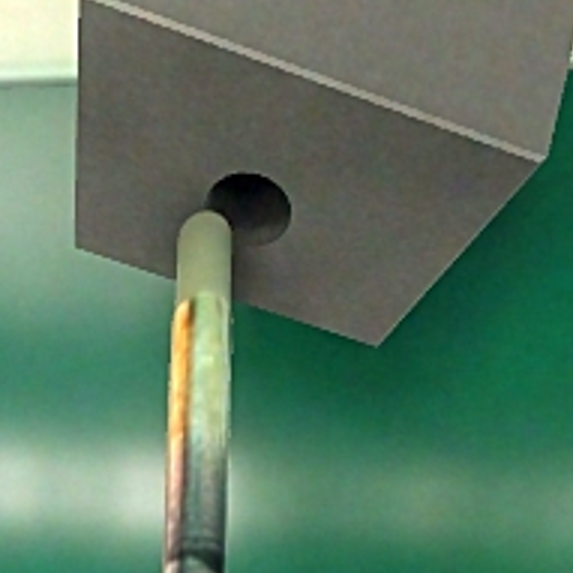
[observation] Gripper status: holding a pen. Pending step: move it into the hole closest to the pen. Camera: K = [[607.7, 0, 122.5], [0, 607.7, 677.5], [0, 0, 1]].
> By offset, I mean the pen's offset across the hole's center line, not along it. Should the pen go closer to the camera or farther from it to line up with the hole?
Closer
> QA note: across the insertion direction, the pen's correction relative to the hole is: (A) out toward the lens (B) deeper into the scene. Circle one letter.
A
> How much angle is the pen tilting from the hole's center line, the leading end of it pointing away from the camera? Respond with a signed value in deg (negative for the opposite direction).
6
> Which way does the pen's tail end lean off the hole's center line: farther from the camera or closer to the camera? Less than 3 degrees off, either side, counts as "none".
Closer
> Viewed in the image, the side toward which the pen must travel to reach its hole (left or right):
Right
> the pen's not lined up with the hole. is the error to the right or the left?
to the left
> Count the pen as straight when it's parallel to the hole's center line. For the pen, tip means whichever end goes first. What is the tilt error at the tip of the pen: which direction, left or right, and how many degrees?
Left, 12°
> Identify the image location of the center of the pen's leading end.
[205, 231]
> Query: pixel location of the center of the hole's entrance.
[247, 212]
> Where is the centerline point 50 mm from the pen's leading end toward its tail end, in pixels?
[196, 486]
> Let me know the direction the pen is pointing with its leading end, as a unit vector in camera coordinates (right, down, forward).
[0.05, -0.99, 0.15]
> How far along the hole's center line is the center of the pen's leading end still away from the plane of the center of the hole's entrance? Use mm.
2.4 mm
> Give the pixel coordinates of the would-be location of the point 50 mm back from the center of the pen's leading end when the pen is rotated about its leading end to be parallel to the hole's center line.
[136, 489]
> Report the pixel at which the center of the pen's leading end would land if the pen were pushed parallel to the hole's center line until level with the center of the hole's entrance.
[208, 219]
